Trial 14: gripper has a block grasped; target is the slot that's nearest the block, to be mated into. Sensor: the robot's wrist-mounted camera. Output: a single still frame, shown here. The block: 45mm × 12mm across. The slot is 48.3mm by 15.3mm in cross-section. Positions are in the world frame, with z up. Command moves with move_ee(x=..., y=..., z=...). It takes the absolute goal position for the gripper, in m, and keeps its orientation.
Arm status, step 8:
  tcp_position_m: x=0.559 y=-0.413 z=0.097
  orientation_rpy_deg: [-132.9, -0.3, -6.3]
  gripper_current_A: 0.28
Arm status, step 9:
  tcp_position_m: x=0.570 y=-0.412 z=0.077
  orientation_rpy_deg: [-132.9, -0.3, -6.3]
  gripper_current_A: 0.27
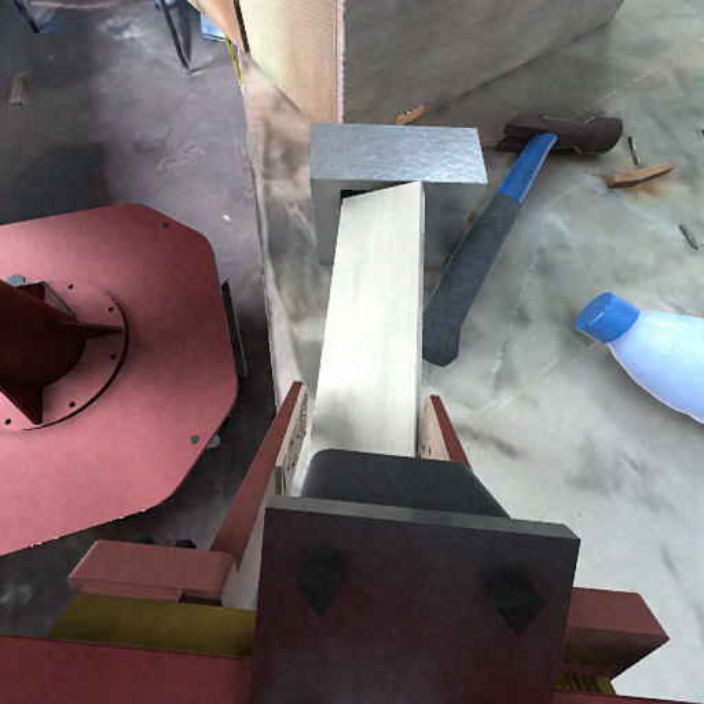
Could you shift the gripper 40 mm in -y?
move_ee(x=0.570, y=-0.452, z=0.077)
